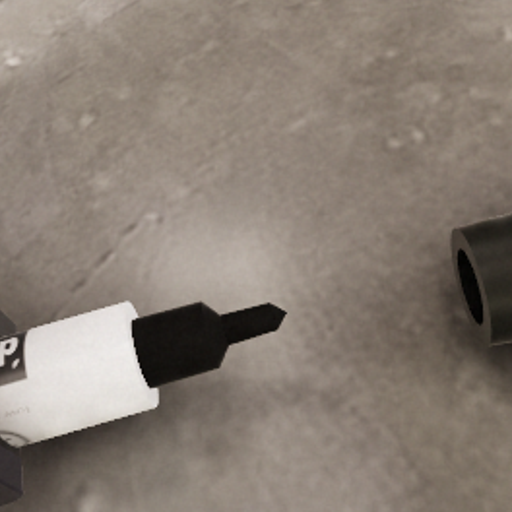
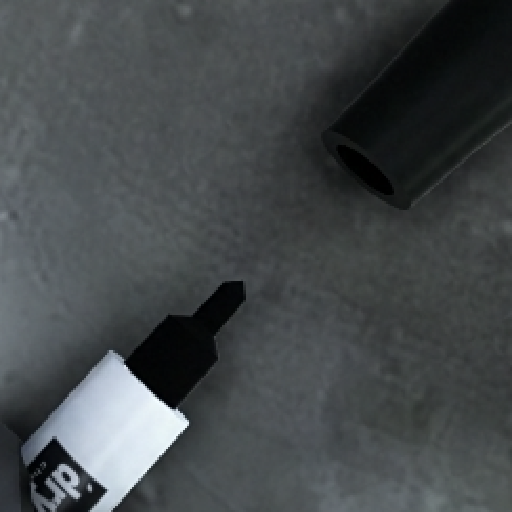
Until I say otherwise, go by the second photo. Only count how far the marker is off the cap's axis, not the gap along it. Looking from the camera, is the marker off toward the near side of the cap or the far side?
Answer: Near side
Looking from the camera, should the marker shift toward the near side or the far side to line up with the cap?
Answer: Far side
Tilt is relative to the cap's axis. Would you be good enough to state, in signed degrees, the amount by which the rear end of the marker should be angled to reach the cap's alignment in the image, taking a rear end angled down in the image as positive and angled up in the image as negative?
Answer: -4°
